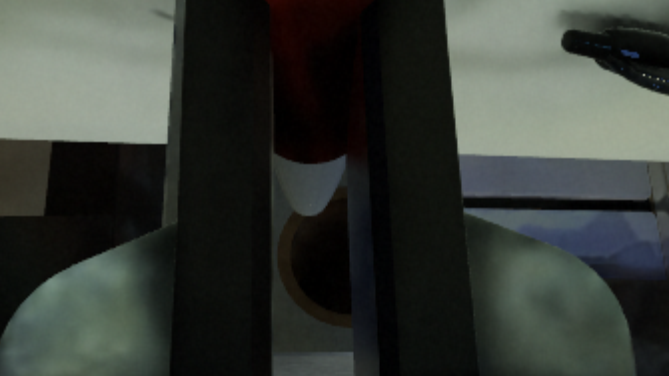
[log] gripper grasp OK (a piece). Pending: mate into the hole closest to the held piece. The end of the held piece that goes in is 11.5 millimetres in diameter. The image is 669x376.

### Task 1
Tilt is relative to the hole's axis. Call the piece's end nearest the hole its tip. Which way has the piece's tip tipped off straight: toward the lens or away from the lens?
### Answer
Toward the lens, by 9°.
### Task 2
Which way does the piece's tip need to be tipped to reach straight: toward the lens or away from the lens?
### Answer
Away from the lens, by 9°.
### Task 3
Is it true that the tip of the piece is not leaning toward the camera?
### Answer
No
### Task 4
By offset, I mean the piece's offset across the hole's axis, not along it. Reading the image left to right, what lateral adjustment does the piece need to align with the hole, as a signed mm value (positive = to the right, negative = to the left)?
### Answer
+6 mm
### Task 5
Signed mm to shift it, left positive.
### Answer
-6 mm
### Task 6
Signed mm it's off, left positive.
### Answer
6 mm
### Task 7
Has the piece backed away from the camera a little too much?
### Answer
No
